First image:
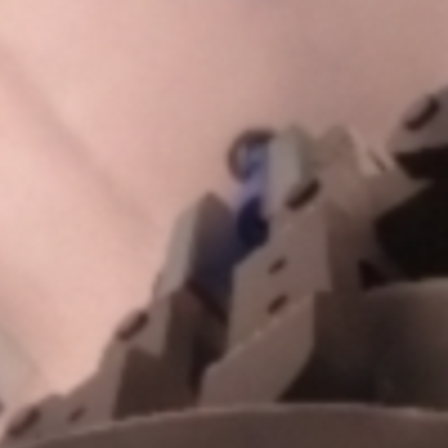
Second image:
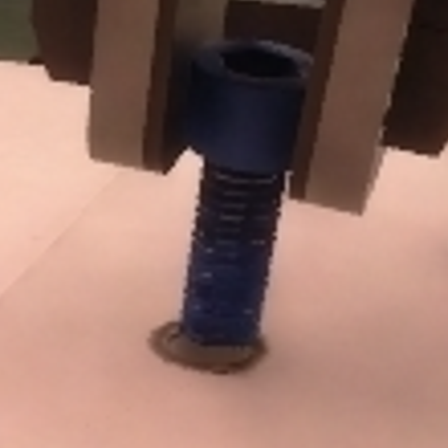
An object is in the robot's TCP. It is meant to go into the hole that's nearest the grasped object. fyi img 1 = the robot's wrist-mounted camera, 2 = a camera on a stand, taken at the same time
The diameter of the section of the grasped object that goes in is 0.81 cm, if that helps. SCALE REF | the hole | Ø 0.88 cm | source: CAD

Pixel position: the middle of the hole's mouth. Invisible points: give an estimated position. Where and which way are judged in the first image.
(263, 160)

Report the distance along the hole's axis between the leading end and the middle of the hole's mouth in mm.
1.8 mm

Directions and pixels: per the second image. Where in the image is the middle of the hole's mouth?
(210, 344)

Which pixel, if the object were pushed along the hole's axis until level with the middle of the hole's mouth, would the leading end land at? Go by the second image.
(217, 347)

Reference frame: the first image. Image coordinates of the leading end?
(267, 163)

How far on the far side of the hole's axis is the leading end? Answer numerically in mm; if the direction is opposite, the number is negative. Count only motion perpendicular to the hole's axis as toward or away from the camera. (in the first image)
-0.4

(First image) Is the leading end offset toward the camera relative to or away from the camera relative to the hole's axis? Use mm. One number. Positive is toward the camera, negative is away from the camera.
0.4

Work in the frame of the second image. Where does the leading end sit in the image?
(218, 331)

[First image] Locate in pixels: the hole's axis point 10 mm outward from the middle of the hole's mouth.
(259, 181)

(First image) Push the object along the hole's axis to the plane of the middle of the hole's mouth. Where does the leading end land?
(268, 159)

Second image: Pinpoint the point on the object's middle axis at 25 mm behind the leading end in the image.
(256, 94)

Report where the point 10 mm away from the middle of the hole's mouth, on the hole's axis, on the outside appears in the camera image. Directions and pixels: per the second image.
(217, 253)

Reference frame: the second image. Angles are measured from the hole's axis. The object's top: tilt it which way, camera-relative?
Away from the camera.

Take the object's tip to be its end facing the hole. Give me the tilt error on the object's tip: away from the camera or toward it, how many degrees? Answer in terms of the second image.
Away from the camera, 5°
